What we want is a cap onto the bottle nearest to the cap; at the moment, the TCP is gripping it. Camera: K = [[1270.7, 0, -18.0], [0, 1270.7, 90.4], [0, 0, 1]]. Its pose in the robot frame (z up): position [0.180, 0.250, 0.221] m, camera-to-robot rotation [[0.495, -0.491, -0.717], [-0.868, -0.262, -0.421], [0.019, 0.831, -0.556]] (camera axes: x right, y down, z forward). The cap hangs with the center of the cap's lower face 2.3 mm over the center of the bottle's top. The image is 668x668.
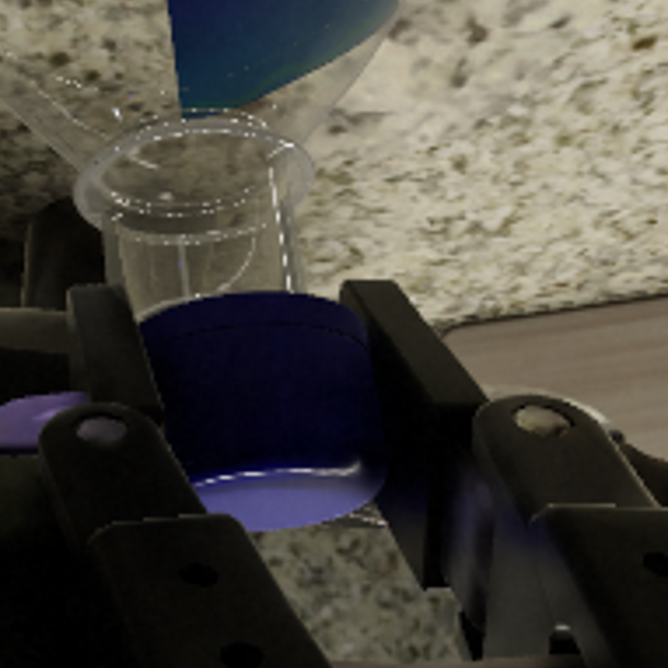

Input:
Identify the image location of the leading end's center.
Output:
(241, 341)
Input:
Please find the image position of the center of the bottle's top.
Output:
(211, 332)
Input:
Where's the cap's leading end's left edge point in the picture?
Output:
(121, 353)
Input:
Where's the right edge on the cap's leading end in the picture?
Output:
(365, 329)
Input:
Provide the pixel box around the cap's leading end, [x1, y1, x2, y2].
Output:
[120, 289, 365, 386]
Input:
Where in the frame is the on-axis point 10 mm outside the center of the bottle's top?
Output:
(220, 409)
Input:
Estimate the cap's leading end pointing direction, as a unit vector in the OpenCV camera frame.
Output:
[-0.02, -0.83, 0.56]
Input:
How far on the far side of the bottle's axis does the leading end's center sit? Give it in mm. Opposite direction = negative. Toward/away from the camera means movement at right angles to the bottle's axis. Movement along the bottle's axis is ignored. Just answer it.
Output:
-2
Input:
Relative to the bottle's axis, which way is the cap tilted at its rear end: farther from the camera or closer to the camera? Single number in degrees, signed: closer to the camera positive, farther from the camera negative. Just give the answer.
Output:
0.6
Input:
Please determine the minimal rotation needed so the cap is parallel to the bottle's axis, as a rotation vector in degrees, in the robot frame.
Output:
[0, 0, 0]
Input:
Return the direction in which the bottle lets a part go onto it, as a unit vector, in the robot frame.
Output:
[0.00, 0.00, -1.00]
